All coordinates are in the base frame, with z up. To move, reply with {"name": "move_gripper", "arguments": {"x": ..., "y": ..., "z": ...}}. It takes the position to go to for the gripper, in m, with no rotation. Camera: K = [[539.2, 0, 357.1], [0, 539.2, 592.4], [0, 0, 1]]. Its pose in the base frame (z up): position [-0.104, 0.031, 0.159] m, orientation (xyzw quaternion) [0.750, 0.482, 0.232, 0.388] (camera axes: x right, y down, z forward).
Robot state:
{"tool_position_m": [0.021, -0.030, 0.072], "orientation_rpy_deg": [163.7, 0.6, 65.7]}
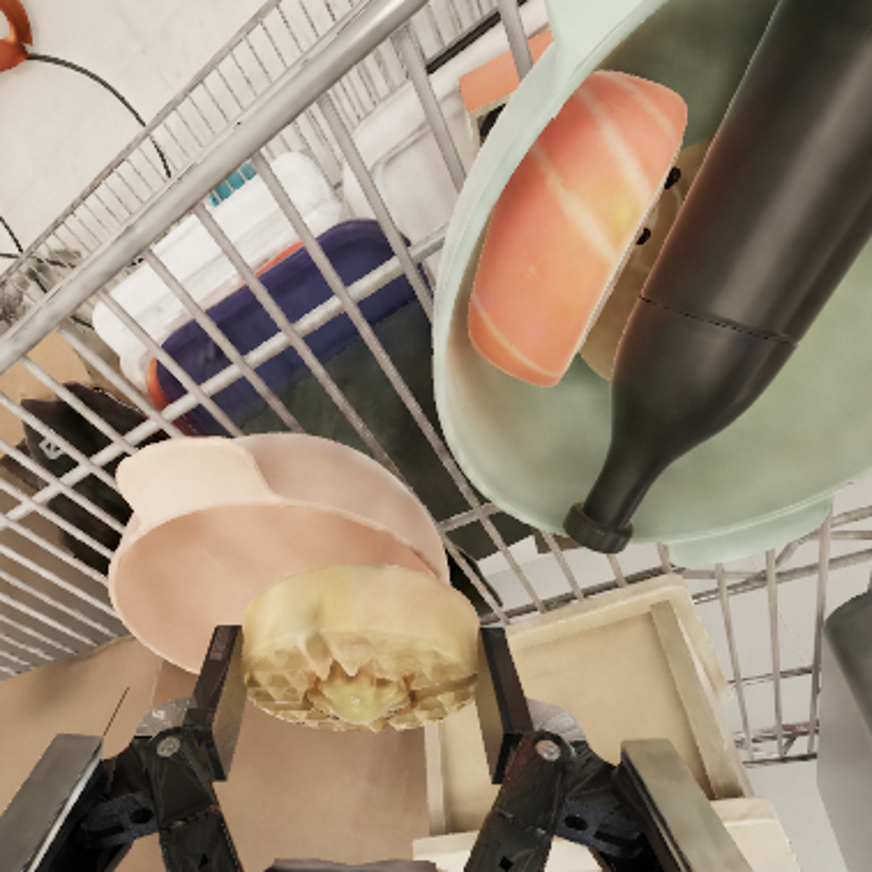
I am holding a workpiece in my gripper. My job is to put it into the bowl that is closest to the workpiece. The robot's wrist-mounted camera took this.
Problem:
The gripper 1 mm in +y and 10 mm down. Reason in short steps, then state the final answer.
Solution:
Now at [0.021, -0.030, 0.072]
Move by [0.000, 0.001, -0.010]
x: 0.021 + 0.000 = 0.021
y: -0.030 + 0.001 = -0.029
z: 0.072 - 0.010 = 0.062
Answer: {"name": "move_gripper", "arguments": {"x": 0.021, "y": -0.029, "z": 0.062}}

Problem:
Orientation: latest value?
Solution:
[163.7, 0.6, 65.7]
